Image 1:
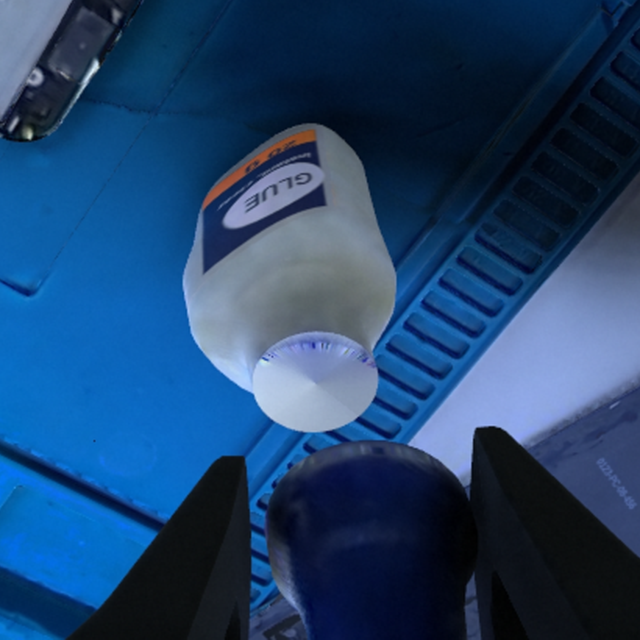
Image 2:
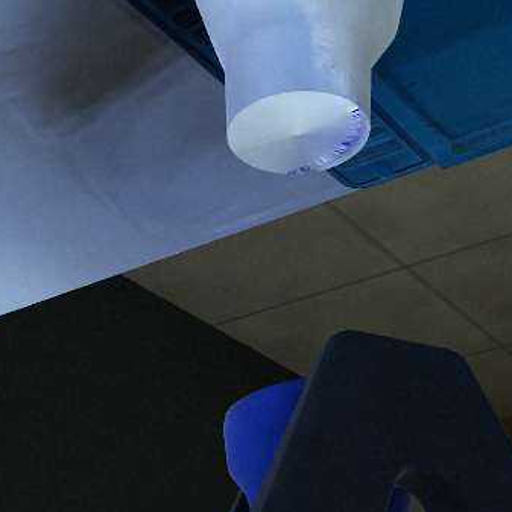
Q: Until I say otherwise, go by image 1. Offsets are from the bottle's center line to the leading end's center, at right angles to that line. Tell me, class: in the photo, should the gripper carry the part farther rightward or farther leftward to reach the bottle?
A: It should carry it farther leftward.
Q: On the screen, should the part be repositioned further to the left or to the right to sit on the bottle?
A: It should be repositioned further to the left.
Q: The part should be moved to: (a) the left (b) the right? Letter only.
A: a
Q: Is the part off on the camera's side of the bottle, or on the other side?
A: the camera's side
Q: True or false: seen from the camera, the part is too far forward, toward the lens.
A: True
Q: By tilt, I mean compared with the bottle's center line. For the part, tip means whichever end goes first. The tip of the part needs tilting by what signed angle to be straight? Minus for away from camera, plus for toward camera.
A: +3°
